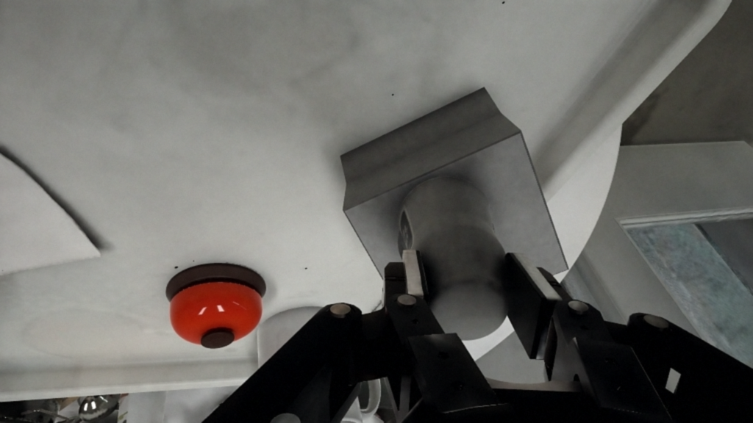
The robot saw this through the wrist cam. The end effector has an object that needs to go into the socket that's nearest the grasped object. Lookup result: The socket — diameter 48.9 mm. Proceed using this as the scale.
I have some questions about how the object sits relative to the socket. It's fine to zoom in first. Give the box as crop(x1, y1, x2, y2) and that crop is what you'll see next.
crop(280, 90, 540, 350)
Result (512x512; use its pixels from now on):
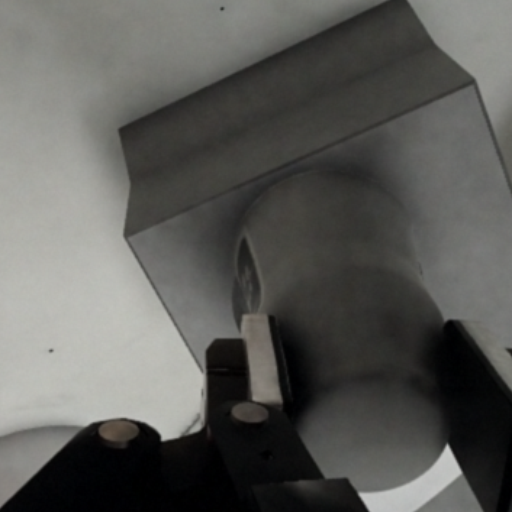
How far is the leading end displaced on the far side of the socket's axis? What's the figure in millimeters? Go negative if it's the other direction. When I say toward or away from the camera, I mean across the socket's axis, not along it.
-13.3
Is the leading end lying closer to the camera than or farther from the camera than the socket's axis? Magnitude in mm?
closer, 13.3 mm
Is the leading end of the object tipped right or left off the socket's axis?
right
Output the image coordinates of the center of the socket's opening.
(327, 297)
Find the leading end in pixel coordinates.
(323, 252)
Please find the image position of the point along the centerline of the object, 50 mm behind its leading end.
(355, 372)
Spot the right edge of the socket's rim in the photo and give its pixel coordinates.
(421, 269)
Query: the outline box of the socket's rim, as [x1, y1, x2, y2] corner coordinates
[232, 210, 423, 376]
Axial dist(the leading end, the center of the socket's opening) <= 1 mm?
yes
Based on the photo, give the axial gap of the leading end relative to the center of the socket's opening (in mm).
1.0 mm
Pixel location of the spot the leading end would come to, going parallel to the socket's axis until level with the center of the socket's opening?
(323, 251)
